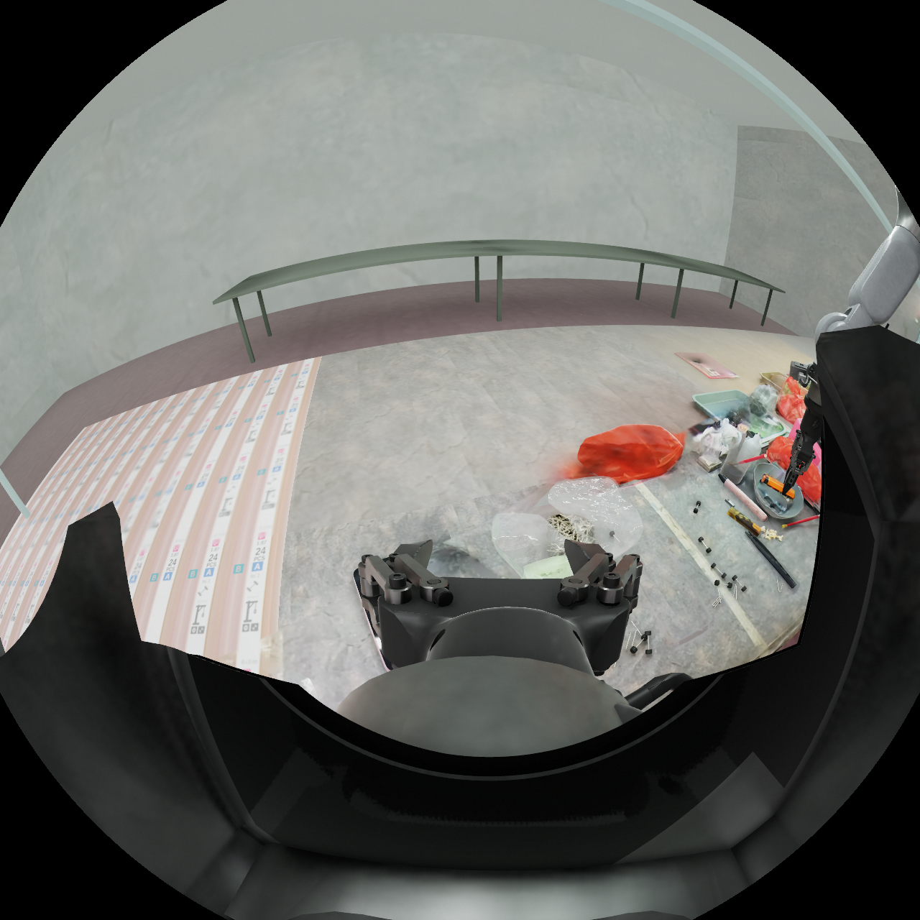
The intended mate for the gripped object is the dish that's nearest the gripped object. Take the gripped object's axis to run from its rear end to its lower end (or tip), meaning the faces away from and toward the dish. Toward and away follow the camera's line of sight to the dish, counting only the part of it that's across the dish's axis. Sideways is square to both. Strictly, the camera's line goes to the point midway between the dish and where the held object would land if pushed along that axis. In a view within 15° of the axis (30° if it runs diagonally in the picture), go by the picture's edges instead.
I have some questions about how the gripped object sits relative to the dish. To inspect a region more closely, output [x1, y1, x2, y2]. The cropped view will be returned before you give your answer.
[740, 440, 850, 550]
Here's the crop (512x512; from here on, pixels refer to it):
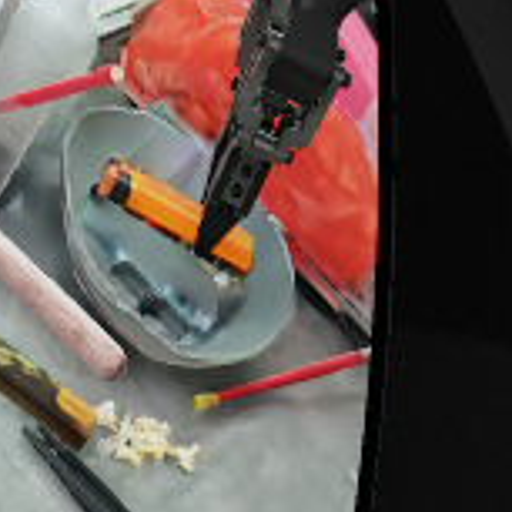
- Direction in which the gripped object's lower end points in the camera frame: [0.04, 0.77, 0.64]
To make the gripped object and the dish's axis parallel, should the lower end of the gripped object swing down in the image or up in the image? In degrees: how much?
0°
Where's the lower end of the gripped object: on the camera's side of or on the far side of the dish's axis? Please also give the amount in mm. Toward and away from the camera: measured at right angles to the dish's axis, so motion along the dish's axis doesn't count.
Hard to tell from this view: probably between 3 mm to the camera's side and 11 mm to the far side. A closer look or another angle would help.
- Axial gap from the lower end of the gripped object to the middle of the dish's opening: 0 mm
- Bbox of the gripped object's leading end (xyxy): [96, 167, 246, 284]
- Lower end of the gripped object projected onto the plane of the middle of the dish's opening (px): (173, 225)
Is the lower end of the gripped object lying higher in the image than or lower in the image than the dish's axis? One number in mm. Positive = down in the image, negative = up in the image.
-1
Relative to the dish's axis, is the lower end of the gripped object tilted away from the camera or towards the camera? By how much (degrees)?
0°
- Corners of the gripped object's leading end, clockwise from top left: (103, 167), (246, 254), (242, 284), (96, 194)
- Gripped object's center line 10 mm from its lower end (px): (183, 207)
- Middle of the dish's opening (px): (175, 226)
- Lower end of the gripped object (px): (173, 225)
